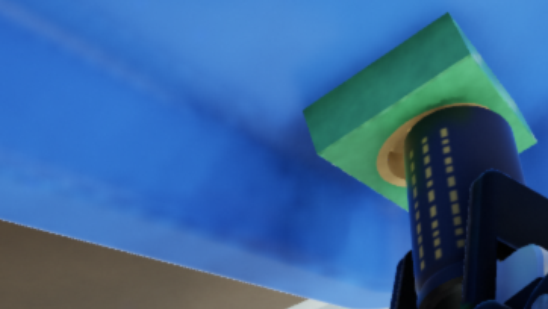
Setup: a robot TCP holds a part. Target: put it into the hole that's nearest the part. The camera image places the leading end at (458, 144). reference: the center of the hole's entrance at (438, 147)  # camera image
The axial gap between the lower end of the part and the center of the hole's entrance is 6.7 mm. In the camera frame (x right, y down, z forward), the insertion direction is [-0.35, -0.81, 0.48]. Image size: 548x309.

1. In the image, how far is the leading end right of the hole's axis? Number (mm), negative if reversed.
+5
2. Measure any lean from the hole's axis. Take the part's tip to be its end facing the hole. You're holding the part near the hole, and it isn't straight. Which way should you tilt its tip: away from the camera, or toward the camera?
toward
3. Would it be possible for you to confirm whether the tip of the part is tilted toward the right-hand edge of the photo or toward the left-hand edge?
It is tilted toward the right-hand edge.
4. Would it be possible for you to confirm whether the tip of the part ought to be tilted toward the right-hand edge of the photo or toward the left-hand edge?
It ought to be tilted toward the left-hand edge.
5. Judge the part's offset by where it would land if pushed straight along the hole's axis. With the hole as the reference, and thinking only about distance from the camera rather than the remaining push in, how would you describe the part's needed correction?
Further from the camera
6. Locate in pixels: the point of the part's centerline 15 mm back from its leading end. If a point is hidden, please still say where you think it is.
(465, 185)
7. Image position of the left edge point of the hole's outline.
(390, 170)
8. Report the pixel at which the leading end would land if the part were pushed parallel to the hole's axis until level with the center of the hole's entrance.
(449, 126)
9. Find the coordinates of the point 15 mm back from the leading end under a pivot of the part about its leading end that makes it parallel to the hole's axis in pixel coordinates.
(479, 188)
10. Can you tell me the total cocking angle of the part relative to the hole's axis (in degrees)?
17°
